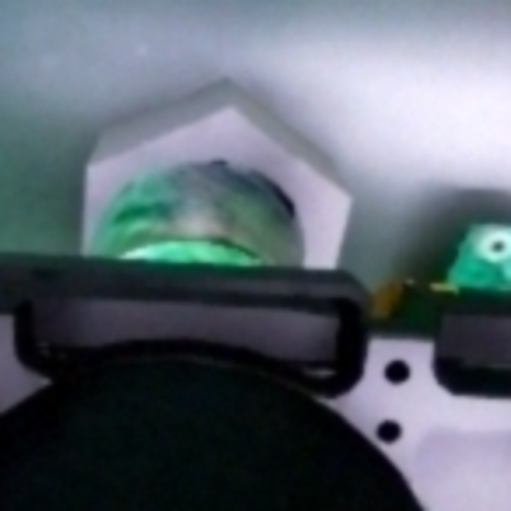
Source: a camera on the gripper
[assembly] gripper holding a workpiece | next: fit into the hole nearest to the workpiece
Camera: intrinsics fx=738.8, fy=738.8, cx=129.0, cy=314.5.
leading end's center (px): [194, 261]
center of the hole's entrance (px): [208, 253]
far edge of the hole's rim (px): [207, 337]
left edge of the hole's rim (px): [112, 254]
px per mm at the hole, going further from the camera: 3.0
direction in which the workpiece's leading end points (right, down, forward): [0.11, -0.48, 0.87]

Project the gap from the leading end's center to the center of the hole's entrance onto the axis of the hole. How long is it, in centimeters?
Can't tell exactly from this far: about 2.20 to 4.60 cm. A closer look would settle it.
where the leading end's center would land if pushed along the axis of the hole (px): [195, 228]

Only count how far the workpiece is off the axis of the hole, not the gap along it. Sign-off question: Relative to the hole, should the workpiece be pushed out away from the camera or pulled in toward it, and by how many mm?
Out away from the camera, 8.4 mm

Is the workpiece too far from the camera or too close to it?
Too close to the camera, by 8.4 mm.
